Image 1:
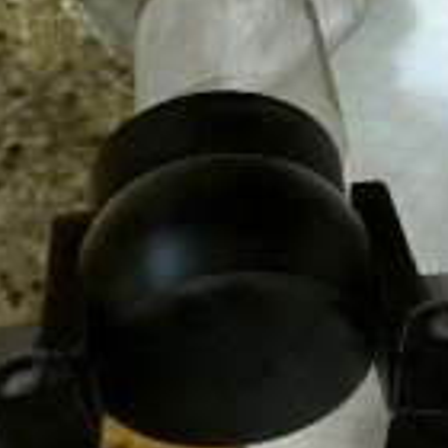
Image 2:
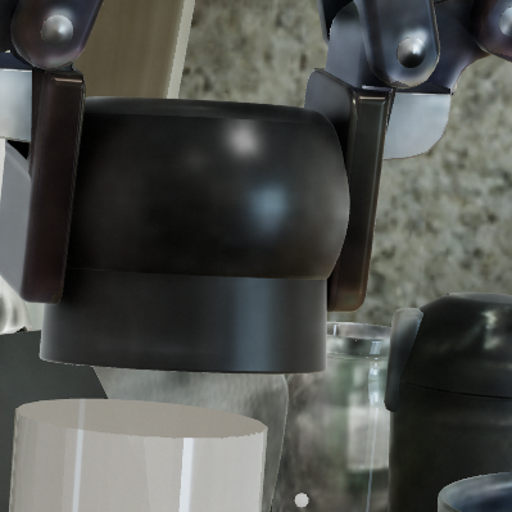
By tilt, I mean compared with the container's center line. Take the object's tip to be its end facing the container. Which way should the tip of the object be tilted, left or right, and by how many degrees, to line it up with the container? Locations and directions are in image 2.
Left, 1.8 degrees

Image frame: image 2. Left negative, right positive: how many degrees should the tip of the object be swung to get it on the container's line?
-1.8°

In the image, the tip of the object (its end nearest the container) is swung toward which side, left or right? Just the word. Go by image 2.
right

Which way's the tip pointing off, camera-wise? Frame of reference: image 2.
Toward the camera.

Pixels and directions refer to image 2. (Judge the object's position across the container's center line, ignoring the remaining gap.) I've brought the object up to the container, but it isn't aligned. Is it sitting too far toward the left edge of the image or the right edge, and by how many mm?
The right edge, 6.2 mm

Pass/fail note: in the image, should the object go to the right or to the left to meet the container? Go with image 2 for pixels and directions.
To the left
